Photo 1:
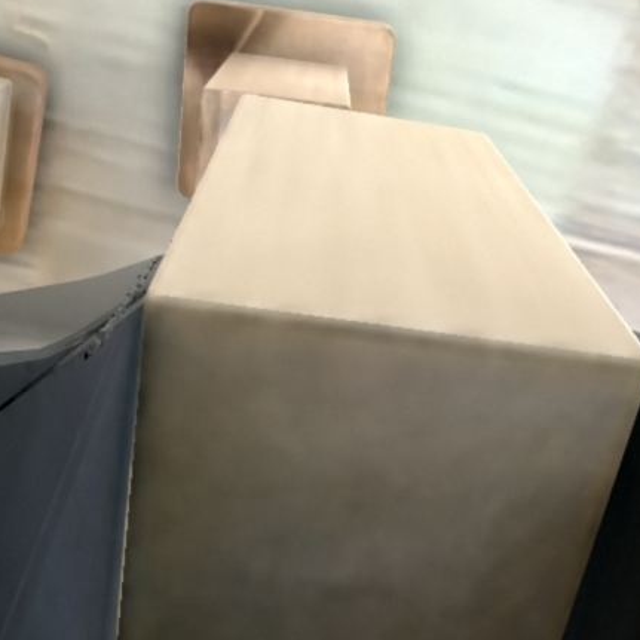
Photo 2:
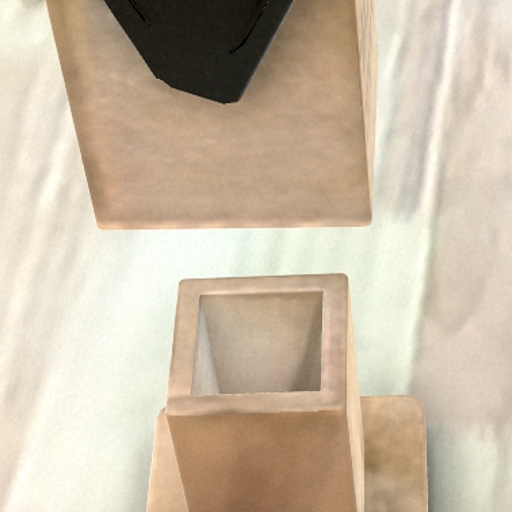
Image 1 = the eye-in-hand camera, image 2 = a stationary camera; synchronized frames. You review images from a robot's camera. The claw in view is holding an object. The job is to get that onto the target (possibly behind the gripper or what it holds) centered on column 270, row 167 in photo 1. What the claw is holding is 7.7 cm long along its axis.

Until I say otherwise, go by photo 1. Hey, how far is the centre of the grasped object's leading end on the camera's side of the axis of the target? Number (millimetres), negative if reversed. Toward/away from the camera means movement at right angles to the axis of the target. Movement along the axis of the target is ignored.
-0.5
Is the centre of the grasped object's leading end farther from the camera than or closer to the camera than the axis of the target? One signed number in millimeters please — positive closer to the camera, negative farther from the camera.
-0.5
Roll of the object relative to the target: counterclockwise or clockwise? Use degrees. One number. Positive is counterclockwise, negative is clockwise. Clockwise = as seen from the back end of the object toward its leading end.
-1.4
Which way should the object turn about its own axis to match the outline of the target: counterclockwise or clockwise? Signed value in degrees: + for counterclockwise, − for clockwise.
1.4
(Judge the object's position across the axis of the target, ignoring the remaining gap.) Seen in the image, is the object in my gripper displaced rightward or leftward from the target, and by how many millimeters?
Rightward, 15.9 mm
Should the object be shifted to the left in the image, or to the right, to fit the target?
It should be shifted to the left.
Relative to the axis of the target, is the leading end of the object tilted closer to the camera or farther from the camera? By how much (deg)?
0.3 degrees closer
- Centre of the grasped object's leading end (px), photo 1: (346, 231)
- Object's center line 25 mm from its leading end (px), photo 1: (350, 291)
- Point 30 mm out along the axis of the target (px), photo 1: (258, 213)
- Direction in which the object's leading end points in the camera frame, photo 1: [-0.05, -0.34, 0.94]
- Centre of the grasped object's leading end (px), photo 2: (244, 137)
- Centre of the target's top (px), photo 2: (259, 341)
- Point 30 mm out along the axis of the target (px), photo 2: (240, 222)
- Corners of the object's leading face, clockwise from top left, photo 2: (129, 56), (379, 52), (372, 228), (96, 232)
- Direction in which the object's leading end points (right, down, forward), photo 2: [0.03, 0.69, 0.73]
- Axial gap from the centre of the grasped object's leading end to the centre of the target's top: 33.6 mm
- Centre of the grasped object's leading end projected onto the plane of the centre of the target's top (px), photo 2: (264, 272)
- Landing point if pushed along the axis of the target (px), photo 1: (343, 177)
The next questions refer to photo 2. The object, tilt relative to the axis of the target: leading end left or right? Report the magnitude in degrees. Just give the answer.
0.3 degrees left
